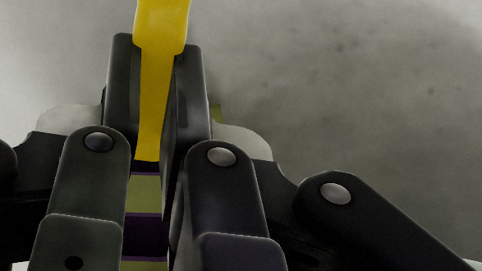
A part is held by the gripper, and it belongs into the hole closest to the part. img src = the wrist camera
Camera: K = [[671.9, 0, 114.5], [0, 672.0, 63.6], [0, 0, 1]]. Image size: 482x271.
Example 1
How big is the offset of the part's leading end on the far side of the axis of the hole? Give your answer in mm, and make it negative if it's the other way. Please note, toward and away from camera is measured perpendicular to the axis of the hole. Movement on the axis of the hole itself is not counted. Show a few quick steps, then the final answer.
Leading end at [143, 151], hole at [142, 235]
Gap along the axis ≈ 22.1 mm
Pushed straight in, it lands at [143, 227]
Its miss has a component of 7.7 px farther from the camera
Scale that way ≈ 2.26 px/mm
Offset = 7.7 / 2.26 = 3.4 mm
Final answer: 3.4
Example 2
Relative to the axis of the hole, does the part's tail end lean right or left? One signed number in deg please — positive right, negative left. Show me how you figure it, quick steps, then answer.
Leading end at [143, 151]
30 mm back along its center line: [157, 45]
If it were straight, that would be at [143, 36]
The difference has a component of 14.1 px right
At about 4.37 px/mm, that's 14.1 / 4.37 = 3.2 mm
Its tail end leans asin(3.2 / 30) = 6° that way, so its leading end points left
Final answer: 6
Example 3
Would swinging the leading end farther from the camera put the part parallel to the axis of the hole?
No
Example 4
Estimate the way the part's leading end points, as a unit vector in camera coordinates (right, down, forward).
[-0.08, 0.86, 0.50]
